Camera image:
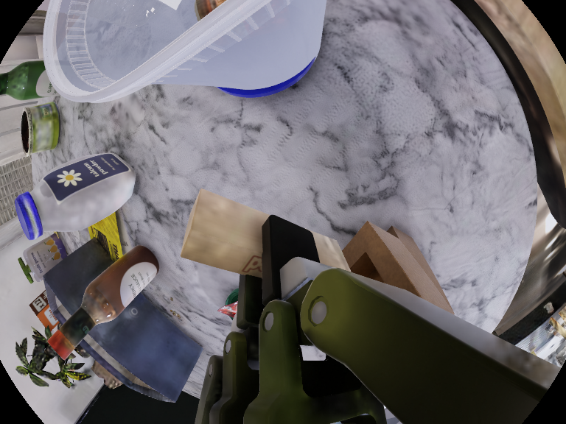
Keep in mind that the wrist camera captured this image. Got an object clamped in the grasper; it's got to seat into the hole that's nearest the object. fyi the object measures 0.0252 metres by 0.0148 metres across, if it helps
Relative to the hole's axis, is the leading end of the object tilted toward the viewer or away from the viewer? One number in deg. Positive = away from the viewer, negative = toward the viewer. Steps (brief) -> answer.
Leading end at [335, 266]
50 mm back along its center line: [247, 239]
If it were straight, that would be at [247, 233]
The difference has a component of 2.3 px toward the viewer
At about 0.65 px/mm, that's 2.3 / 0.65 = 3.5 mm
Its back end leans asin(3.5 / 50) = 4° that way, so its leading end points away from the viewer
Final answer: 4
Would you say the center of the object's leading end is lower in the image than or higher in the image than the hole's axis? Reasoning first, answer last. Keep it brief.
Leading end at [335, 266], hole at [364, 278]
Gap along the axis ≈ 26.4 mm
Pushed straight in, it lands at [367, 276]
Its miss has a component of 2.7 px toward the top of the picture
Scale that way ≈ 1.68 px/mm
Offset = 2.7 / 1.68 = 1.6 mm
Final answer: higher
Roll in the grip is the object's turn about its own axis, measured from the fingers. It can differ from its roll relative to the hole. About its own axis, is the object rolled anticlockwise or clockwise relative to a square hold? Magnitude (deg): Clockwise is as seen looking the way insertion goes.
anticlockwise, 3°
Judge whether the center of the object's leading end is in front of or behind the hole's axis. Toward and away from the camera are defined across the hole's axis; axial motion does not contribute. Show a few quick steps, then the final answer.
Leading end at [335, 266], hole at [364, 278]
Gap along the axis ≈ 26.4 mm
Pushed straight in, it lands at [367, 276]
Its miss has a component of 1.9 px toward the viewer
Scale that way ≈ 1.21 px/mm
Offset = 1.9 / 1.21 = 1.6 mm
Final answer: in front
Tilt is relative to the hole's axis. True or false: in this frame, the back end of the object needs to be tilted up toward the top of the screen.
True
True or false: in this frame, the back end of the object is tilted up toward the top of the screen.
False
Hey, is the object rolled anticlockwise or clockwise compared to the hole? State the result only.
clockwise
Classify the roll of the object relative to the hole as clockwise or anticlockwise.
clockwise
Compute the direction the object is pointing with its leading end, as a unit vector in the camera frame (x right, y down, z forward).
[0.83, 0.34, 0.44]
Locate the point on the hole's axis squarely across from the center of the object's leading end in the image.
[333, 268]
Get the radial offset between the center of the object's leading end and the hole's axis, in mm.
2.2 mm
